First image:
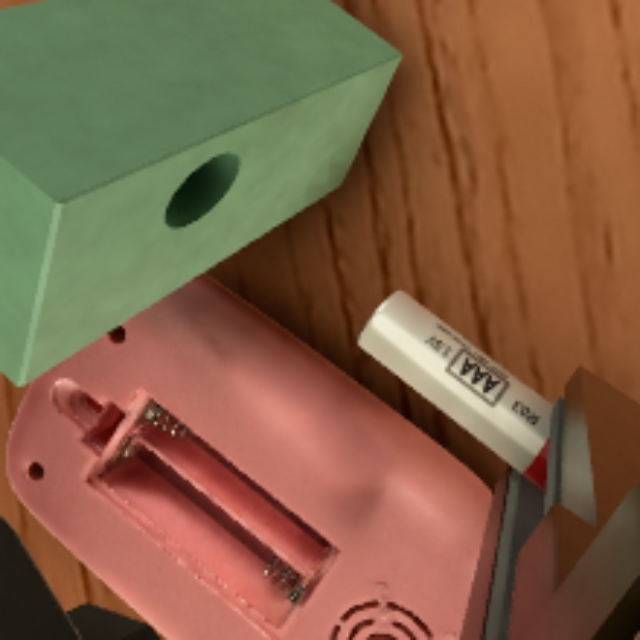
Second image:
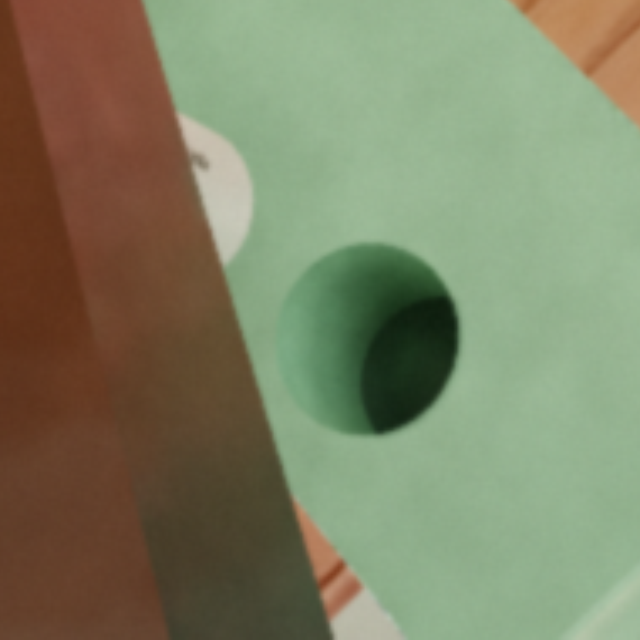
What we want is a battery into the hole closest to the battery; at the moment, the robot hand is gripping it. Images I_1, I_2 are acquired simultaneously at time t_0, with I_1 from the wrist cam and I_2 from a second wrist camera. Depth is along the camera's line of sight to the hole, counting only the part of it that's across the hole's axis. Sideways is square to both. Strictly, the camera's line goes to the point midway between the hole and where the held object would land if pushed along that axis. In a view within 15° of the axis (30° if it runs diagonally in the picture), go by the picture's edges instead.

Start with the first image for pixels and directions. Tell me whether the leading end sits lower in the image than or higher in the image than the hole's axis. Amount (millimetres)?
1.9 mm higher
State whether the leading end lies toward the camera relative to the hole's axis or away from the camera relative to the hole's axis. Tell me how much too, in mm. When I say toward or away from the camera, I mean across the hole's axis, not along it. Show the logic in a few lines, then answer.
The first image: leading end at x=379, y=316, hole at x=203, y=190
The second image: leading end at x=180, y=207, hole at x=365, y=337
Let g be the gap along the axis, d the offset away from the first image's camera, and s the offset downward in the first image
s ≈ -1.9 mm
In the first image it looks 31.8 mm out along the axis: 0.91 g + 0.41 d = 31.8
In the second image it looks -1.3 mm across the axis (down is positive): -0.92 d - 0.4 s = -1.3
Solving: g = 33.9 mm, d = 2.2 mm
=> 2.2 mm away
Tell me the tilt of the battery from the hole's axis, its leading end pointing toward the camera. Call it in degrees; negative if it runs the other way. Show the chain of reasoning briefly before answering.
If it were straight, the battery would be seen about 81° from end-on
It's seen about 78° from end-on
Its tail end leans 81 - 78 = 3° toward the camera, so its leading end points away from the camera
=> -3
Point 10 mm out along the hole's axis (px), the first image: x=251, y=229
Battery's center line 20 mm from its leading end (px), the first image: x=482, y=396
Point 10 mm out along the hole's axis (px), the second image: x=324, y=314
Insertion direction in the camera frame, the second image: [0.34, 0.34, 0.88]
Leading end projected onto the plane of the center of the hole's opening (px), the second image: x=345, y=306
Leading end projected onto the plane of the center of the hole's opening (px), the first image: x=217, y=185
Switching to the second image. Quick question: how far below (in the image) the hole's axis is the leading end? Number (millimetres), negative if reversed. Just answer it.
-1.3
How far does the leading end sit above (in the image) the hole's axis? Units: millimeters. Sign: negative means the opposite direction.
+1.3
